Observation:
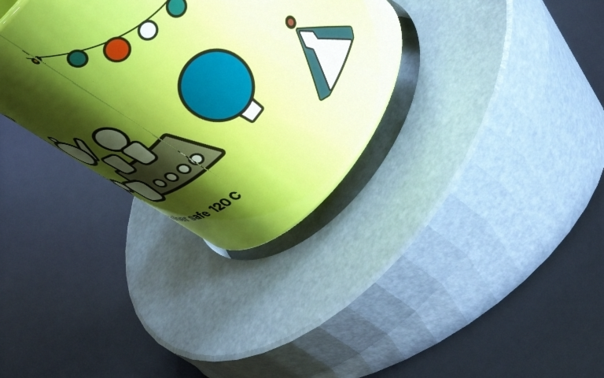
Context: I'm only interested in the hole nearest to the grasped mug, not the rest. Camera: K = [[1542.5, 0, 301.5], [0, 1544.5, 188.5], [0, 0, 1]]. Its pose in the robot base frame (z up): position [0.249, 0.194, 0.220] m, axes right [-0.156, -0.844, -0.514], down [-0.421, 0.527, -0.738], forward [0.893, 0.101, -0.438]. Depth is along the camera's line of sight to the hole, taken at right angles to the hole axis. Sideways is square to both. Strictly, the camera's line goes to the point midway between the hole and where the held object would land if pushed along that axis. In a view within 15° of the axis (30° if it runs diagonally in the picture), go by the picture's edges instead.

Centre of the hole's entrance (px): (301, 124)
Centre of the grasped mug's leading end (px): (297, 121)
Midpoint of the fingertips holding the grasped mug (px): (71, 9)
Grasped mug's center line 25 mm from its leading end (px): (231, 74)
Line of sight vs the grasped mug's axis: 63°
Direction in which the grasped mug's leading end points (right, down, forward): [0.73, 0.50, 0.47]
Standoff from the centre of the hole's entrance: 5 mm
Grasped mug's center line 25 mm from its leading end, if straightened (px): (235, 74)
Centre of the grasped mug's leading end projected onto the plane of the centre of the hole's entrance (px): (309, 130)
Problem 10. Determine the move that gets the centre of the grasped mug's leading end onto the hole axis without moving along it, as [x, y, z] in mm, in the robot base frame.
[5.7, 1.5, 0.7]
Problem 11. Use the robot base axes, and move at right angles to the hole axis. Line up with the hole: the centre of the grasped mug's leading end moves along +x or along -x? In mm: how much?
6 mm +x
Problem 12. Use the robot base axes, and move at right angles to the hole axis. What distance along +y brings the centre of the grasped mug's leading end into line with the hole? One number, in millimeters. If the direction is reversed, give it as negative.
+1
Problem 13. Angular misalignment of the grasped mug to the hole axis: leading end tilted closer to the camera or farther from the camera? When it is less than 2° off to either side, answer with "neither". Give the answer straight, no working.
Closer
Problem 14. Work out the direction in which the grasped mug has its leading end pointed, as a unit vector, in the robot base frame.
[0.10, -0.30, -0.95]
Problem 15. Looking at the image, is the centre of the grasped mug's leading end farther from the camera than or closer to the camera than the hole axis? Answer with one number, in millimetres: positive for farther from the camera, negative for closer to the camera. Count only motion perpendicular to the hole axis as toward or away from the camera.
-6
